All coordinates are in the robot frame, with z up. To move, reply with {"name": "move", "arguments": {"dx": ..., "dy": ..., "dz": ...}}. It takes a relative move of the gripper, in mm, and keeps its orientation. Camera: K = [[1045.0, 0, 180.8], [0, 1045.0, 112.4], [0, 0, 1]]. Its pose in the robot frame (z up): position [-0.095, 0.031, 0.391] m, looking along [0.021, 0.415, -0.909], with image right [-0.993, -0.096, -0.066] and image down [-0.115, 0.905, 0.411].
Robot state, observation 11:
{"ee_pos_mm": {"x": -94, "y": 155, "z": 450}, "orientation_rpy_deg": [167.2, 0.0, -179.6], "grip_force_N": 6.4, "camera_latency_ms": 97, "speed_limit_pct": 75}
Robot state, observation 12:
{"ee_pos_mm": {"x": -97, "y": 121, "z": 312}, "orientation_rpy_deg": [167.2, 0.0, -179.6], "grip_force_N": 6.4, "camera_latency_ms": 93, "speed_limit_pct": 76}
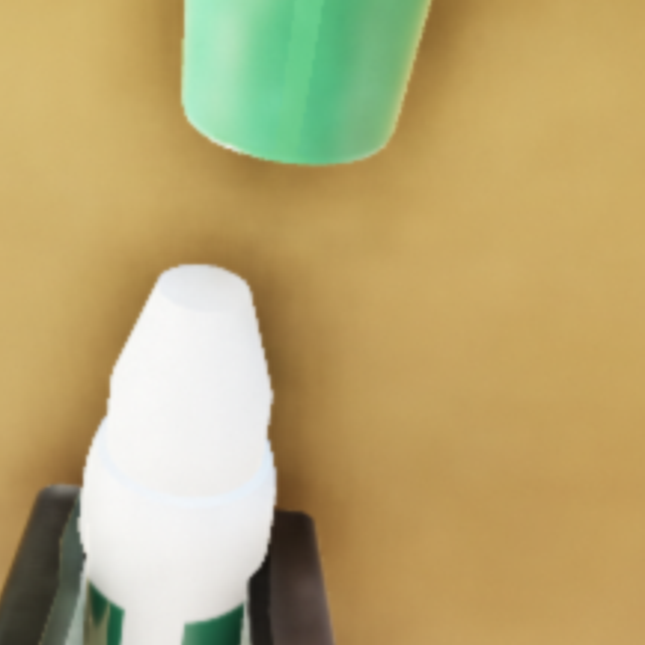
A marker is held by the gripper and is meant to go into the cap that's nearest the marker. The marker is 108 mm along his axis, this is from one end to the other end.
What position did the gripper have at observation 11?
{"x": -94, "y": 155, "z": 450}

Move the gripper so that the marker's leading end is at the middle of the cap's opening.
{"name": "move", "arguments": {"dx": -5, "dy": -18, "dz": 2}}
